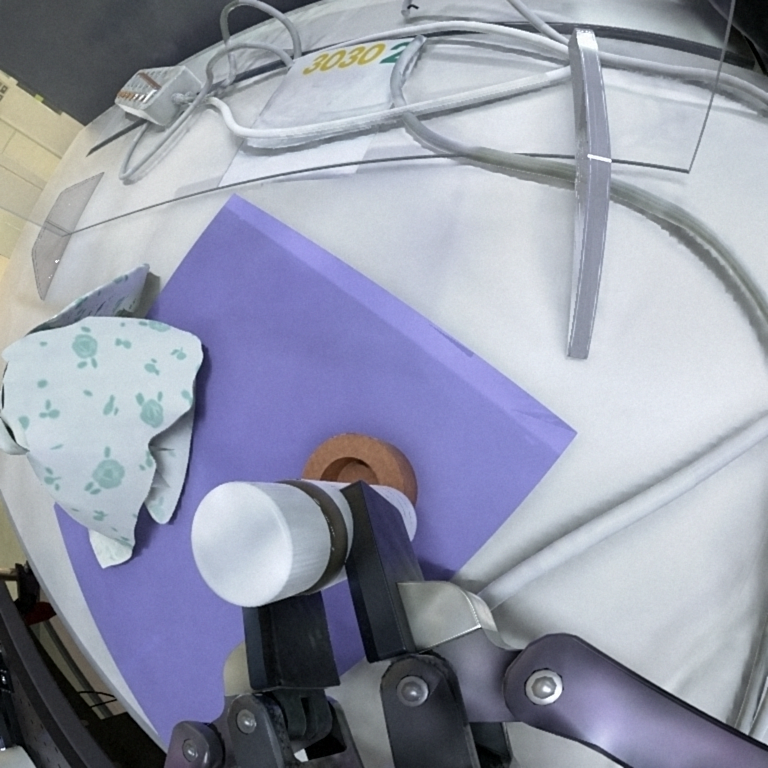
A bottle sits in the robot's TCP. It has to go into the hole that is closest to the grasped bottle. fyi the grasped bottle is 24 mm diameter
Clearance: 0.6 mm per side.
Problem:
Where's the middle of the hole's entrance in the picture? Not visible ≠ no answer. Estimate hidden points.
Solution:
(347, 490)
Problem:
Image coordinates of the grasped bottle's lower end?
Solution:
(383, 521)
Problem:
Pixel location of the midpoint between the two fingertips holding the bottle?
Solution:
(321, 523)
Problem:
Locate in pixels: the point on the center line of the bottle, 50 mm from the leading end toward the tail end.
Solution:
(311, 534)
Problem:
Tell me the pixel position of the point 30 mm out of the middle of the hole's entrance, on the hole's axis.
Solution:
(301, 490)
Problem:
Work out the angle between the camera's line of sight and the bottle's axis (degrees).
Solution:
18°
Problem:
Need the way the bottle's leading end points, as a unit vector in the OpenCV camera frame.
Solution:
[0.31, 0.26, 0.92]
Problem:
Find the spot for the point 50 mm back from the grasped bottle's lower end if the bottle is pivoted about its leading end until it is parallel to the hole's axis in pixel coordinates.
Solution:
(296, 538)
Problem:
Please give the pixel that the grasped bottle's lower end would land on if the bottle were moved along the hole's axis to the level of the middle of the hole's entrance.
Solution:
(391, 519)
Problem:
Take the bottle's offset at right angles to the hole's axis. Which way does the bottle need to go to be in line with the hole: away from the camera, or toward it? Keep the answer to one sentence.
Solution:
It needs to go away from the camera.
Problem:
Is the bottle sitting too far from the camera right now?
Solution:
No
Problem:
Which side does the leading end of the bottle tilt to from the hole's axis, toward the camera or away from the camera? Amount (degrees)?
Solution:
away, 4°
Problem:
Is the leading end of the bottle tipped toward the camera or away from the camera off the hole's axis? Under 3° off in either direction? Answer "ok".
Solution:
away
